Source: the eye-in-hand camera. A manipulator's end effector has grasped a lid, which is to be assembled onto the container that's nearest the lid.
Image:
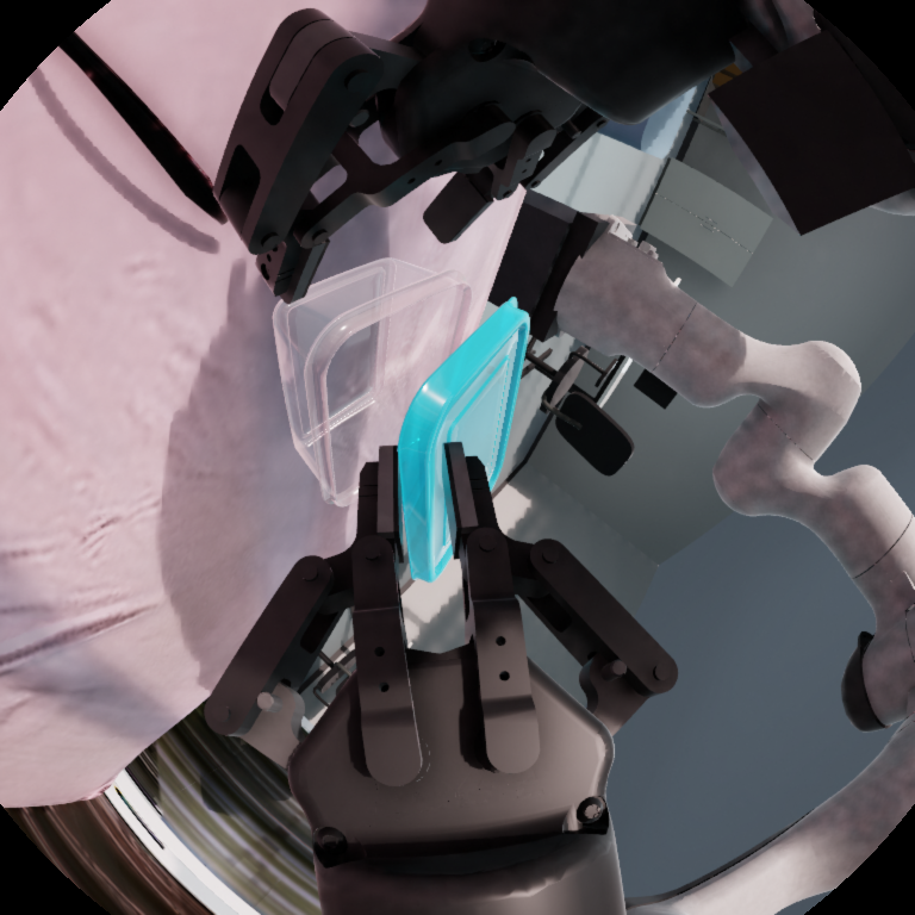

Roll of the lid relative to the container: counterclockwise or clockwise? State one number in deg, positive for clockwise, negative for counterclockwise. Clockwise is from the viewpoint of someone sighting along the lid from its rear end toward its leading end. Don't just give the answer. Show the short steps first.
Across its leading end, its midline runs from (405, 531) to (502, 395)
Matched to the container, that would run from (405, 530) to (501, 396)
So it's rolled about 1° counterclockwise
So: -1

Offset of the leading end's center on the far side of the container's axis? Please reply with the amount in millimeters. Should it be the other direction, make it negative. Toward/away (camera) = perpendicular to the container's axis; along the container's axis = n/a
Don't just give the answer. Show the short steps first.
Leading end at (461, 453), container at (398, 405)
Gap along the axis ≈ 43.1 mm
Pushed straight on, it lands at (402, 407)
Its miss has a component of 4.5 px to the far side
Scale that way ≈ 0.77 px/mm
Offset = 4.5 / 0.77 = 5.8 mm
So: 5.8

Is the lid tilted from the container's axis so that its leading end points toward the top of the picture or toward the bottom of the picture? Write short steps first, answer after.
Leading end at (461, 453)
10 mm back along its center line: (478, 460)
If it were straight, that would be at (475, 464)
The difference has a component of 4.7 px toward the top of the picture
At about 1.91 px/mm, that's 4.7 / 1.91 = 2.5 mm
Its rear end leans asin(2.5 / 10) = 14° that way, so its leading end points toward the bottom of the picture
So: down

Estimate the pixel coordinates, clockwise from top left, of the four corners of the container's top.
(319, 346), (480, 273), (438, 434), (336, 517)

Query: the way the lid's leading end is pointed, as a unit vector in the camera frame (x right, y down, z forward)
[-0.88, -0.38, 0.27]

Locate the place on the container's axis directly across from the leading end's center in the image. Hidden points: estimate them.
(458, 451)
